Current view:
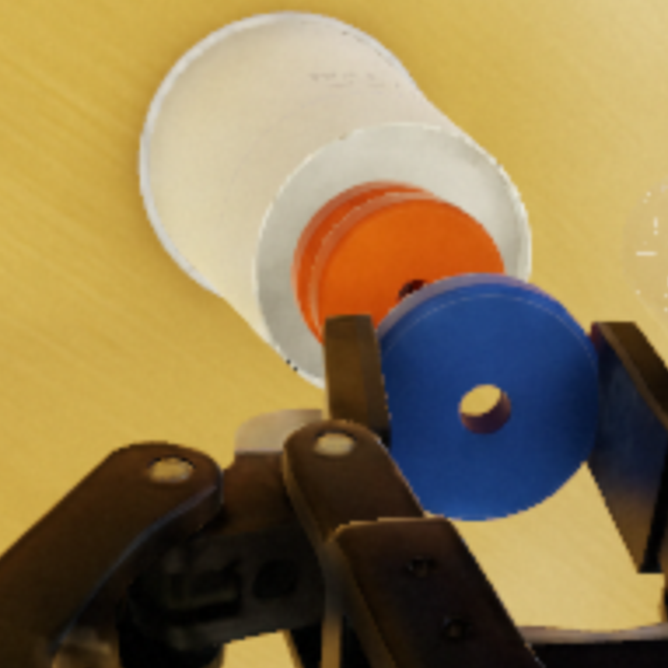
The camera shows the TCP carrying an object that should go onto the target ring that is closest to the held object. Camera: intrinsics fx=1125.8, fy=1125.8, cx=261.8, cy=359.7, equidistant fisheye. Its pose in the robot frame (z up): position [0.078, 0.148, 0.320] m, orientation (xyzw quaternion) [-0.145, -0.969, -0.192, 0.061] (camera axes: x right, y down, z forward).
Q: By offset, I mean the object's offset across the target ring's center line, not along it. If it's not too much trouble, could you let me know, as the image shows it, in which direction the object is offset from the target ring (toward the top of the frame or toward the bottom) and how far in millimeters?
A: Toward the bottom of the frame, 1.3 mm
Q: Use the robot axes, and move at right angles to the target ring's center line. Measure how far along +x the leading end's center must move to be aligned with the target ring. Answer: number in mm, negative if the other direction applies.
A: -3.4
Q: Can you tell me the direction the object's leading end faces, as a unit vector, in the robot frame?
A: [-0.17, 0.09, -0.98]
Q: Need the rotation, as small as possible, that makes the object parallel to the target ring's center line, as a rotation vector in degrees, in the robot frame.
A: [-5, -10, 0]
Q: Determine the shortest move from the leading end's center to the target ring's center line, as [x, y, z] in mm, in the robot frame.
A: [-3.4, -0.4, 0.0]
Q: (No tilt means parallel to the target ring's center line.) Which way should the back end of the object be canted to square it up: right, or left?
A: It should be canted right.
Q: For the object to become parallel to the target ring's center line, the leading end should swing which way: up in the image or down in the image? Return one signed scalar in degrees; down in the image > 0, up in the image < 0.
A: -3
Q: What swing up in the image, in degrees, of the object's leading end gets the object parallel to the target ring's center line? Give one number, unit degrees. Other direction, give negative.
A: 3
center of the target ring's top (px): (416, 299)
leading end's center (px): (474, 388)
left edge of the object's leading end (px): (354, 388)
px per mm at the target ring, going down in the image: 5.1
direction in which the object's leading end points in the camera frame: [0.01, -0.31, 0.95]
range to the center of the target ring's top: 21.1 cm
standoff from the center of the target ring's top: 40.3 mm
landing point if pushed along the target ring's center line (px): (400, 306)
